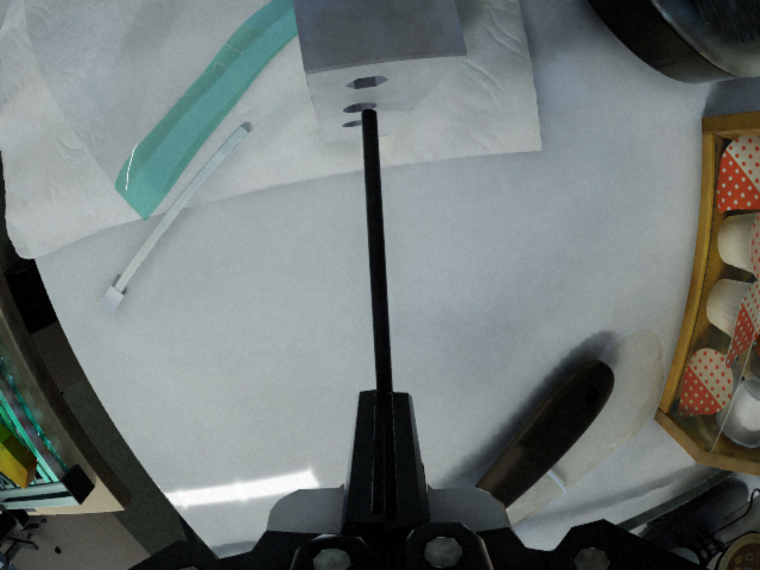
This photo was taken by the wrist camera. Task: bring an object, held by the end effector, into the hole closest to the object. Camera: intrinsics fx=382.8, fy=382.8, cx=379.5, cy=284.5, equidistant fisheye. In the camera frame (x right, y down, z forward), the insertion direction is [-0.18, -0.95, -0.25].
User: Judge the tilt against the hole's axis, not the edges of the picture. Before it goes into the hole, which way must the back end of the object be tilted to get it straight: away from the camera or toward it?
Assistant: The back end must be tilted 14° away from the camera.
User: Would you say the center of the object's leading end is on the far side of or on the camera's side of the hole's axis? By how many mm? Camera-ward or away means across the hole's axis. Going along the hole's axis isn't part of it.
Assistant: far side, 0.4 mm
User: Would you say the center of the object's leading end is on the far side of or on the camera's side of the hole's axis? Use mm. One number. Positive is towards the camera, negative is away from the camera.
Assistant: -0.4
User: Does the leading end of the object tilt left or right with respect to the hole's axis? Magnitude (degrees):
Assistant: right, 7°
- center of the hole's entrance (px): (360, 107)
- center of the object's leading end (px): (369, 113)
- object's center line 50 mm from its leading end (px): (381, 336)
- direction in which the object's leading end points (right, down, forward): [-0.06, -1.00, -0.02]
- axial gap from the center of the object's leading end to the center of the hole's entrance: 1.7 mm
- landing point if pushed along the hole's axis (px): (367, 106)
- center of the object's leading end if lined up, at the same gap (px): (361, 114)
